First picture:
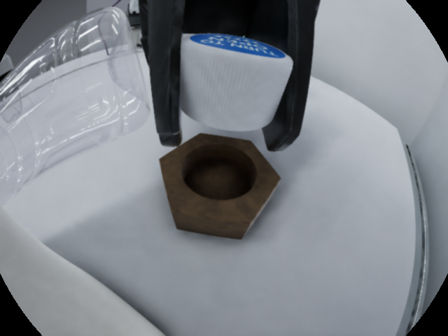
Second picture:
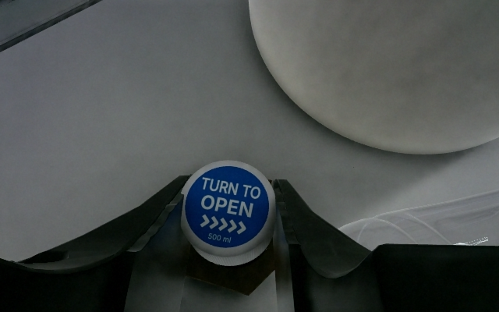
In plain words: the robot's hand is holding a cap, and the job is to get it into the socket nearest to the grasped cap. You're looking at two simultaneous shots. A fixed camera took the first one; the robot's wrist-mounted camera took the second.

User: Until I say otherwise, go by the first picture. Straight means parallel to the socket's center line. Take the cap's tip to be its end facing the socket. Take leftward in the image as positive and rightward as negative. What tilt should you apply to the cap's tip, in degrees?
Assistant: -3°

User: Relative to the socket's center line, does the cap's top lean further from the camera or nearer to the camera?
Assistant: nearer

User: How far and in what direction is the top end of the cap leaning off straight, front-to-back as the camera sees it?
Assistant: 6° toward the camera
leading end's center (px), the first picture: [227, 100]
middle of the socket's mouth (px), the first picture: [219, 167]
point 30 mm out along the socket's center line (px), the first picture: [227, 99]
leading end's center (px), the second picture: [230, 220]
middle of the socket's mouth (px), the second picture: [233, 227]
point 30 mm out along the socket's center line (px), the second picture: [230, 218]
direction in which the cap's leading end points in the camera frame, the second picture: [0.02, 0.38, 0.93]
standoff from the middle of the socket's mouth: 29 mm
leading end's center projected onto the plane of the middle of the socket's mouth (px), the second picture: [233, 228]
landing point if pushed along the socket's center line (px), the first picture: [219, 167]
